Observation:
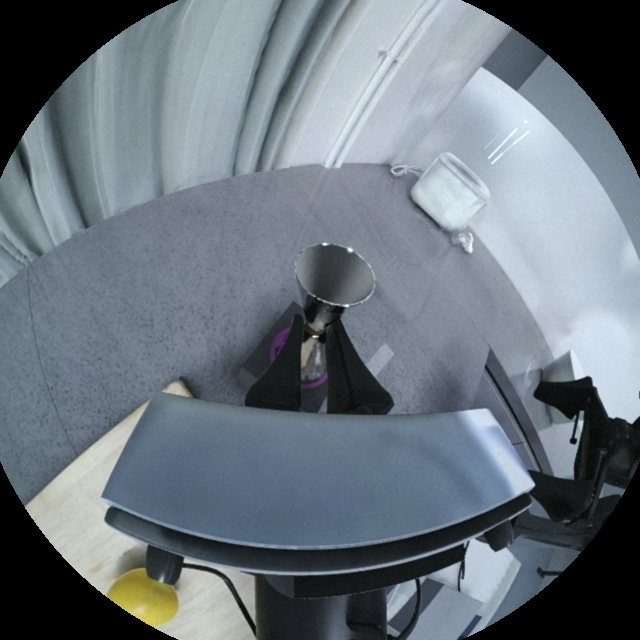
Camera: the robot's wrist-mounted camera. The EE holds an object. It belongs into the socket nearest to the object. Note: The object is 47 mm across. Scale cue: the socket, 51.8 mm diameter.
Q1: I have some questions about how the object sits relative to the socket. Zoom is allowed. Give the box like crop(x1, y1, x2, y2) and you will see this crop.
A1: crop(230, 270, 430, 470)
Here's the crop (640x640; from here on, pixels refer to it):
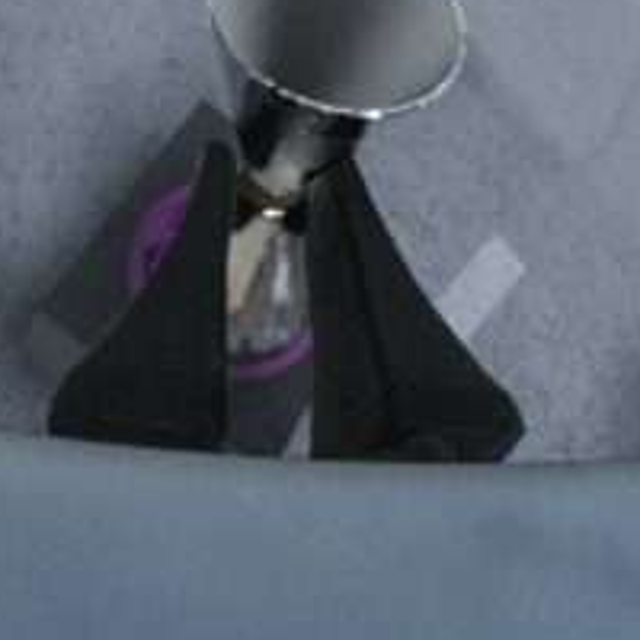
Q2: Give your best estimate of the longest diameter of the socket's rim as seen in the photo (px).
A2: 179
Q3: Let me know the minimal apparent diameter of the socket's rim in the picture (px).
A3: 159
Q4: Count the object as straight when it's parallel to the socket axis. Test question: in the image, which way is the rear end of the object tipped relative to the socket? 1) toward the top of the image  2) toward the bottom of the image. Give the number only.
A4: 1
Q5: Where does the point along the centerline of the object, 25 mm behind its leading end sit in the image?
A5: [247, 247]
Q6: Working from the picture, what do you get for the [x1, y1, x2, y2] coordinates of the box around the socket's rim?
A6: [144, 193, 314, 363]
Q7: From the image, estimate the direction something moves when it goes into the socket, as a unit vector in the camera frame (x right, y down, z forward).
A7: [-0.38, 0.44, 0.81]
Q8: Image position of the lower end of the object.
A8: [233, 285]
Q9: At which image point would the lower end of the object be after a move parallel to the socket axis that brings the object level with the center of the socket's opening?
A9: [225, 292]
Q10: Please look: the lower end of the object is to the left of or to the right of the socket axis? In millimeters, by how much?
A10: 2.2 mm left
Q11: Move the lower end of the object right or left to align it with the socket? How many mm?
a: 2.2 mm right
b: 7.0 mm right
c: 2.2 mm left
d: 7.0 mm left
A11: a
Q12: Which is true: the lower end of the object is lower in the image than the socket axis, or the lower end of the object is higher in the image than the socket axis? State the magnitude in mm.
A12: 5.4 mm lower
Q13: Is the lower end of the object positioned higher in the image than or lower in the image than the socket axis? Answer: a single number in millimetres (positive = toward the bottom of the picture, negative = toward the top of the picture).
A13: 5.4
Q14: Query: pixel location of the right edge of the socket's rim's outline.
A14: [315, 286]
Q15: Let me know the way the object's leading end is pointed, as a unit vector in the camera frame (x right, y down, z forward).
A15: [-0.20, 0.52, 0.83]
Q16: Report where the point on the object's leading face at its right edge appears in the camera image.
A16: [315, 289]
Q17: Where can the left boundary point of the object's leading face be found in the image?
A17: [148, 279]
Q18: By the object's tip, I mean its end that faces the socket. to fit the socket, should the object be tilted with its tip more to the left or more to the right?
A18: left
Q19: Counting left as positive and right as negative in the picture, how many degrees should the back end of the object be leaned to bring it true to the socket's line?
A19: -11°
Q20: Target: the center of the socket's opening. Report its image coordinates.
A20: [232, 275]
